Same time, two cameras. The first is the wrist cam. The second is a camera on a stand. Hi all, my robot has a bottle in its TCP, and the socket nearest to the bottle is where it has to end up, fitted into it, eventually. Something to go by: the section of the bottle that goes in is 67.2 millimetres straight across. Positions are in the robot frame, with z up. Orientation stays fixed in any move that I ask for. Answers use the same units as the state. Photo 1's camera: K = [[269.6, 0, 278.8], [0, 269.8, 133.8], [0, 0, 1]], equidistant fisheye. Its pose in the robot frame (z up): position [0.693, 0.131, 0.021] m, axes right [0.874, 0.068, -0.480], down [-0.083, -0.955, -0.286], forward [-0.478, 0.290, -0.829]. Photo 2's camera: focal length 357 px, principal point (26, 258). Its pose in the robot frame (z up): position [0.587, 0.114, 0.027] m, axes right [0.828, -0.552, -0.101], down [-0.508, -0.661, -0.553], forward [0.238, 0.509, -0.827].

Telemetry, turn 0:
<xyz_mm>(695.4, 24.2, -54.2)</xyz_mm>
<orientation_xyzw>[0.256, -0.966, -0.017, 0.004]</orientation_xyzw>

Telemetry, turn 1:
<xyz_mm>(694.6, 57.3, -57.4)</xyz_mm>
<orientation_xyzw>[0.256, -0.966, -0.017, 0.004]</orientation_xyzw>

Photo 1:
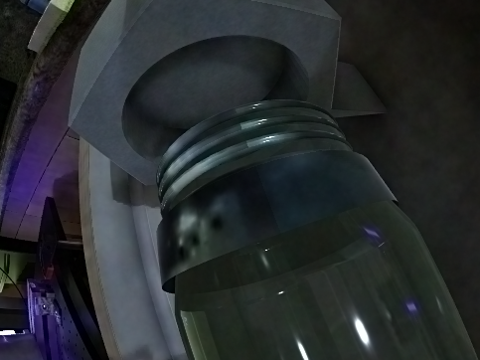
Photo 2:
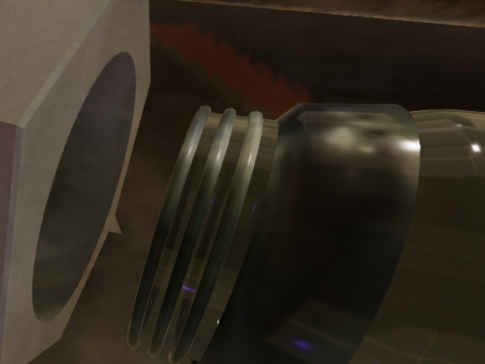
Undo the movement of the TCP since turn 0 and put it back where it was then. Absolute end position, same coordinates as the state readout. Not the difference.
(695.4, 24.2, -54.2)
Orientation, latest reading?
[0.256, -0.966, -0.017, 0.004]
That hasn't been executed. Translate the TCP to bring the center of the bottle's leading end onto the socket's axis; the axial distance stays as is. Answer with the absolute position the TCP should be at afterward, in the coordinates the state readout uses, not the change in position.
(693.1, 56.5, -51.3)
